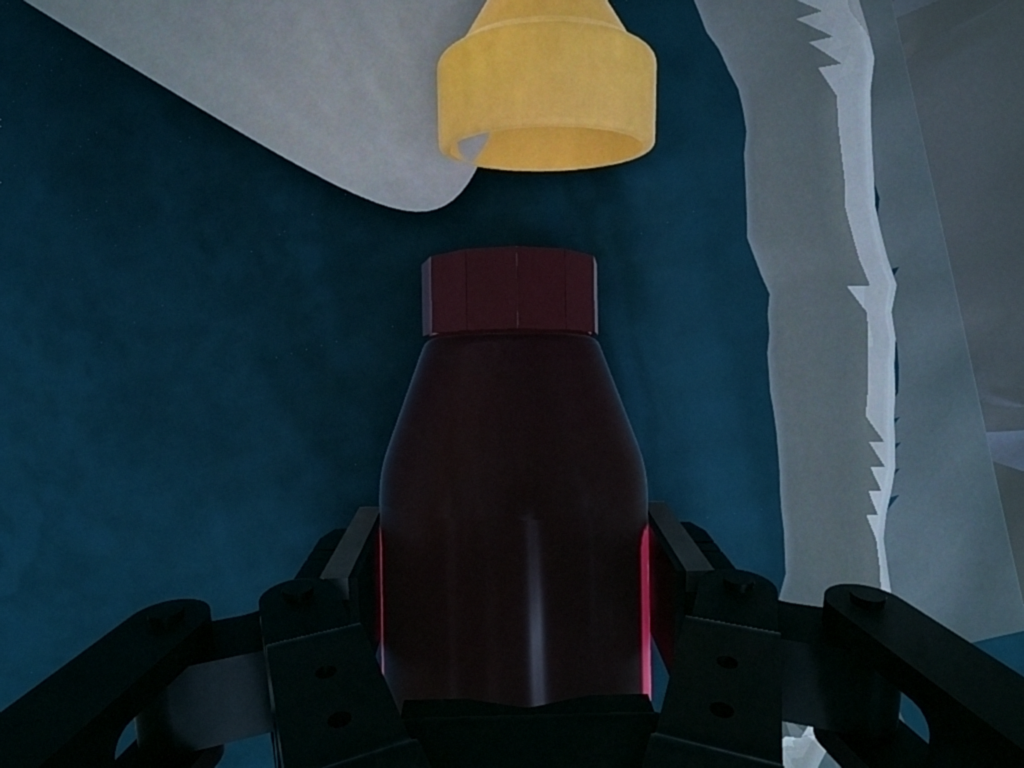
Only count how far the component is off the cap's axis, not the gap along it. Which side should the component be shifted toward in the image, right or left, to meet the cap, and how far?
Right, 8 mm
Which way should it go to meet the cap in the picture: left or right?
Right
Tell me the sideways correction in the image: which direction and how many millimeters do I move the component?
Right, 8 mm
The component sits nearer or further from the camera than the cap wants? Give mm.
Further, 4 mm.
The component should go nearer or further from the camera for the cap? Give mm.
Nearer, 4 mm.
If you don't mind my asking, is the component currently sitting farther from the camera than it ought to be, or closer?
farther
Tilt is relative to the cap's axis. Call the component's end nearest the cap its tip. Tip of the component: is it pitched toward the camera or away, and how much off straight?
Away, 7°
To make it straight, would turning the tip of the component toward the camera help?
Yes
